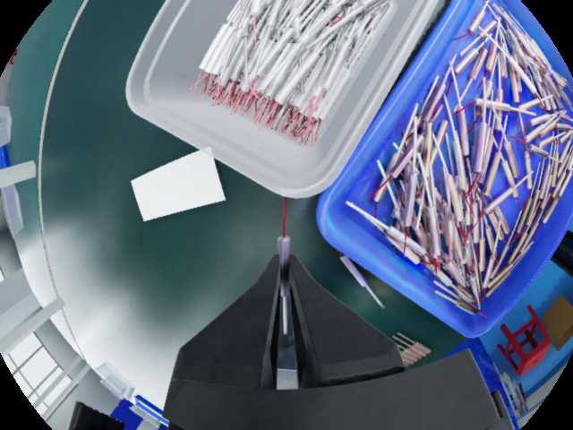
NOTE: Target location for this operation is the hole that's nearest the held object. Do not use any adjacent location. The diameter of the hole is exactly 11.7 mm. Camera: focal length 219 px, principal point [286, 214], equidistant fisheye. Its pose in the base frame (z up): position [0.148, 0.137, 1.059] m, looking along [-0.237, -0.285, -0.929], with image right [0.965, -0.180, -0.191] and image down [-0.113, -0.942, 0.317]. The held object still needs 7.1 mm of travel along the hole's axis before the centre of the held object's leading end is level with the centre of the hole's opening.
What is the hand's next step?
It's lined up and straight, so push it straight in.
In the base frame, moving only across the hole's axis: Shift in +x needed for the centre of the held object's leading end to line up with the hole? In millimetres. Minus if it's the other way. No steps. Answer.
0
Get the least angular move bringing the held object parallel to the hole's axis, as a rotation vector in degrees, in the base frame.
[-2, 0, 0]
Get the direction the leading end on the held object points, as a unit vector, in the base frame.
[-0.18, -0.98, -0.03]
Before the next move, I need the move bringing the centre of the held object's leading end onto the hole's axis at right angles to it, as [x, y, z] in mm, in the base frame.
[0.5, -0.1, 1.7]
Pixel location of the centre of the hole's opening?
[285, 341]
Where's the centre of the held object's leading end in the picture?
[285, 333]
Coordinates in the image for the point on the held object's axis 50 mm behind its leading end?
[284, 274]
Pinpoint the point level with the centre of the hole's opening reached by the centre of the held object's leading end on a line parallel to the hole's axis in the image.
[285, 339]
